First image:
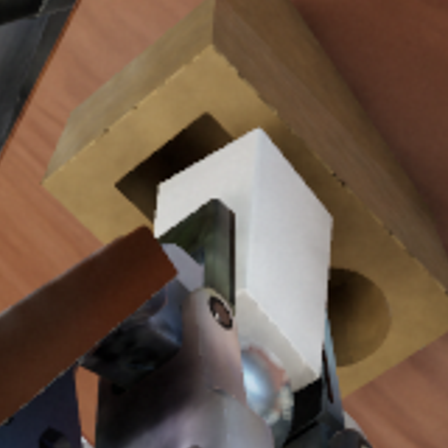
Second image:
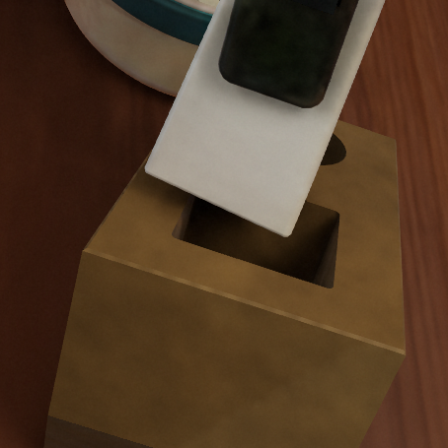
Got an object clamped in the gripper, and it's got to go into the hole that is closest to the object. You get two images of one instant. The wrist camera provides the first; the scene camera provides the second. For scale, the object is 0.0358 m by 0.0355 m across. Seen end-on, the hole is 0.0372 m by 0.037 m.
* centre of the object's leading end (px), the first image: (245, 200)
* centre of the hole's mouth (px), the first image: (202, 191)
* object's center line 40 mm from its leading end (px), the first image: (236, 303)
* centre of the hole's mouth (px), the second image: (263, 223)
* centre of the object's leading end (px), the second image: (234, 176)
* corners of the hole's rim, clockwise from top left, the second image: (204, 166), (340, 212), (333, 290), (169, 236)
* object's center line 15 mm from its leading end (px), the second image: (256, 123)
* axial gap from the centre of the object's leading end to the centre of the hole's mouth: 5.6 mm
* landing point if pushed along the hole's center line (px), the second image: (228, 196)
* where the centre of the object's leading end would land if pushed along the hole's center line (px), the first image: (244, 189)
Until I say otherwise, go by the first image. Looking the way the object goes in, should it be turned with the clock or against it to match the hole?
Against it
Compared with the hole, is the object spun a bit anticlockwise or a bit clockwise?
clockwise
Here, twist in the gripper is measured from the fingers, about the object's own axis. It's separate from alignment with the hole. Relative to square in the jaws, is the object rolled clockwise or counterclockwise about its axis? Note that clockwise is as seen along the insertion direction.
clockwise
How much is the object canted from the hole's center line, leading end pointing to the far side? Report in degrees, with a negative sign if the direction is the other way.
-2.9
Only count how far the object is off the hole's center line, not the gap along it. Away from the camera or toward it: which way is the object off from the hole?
toward
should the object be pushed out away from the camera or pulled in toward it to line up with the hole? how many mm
pushed out away from the camera, 1.3 mm
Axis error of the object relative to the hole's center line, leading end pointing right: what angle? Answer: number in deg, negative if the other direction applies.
3.4
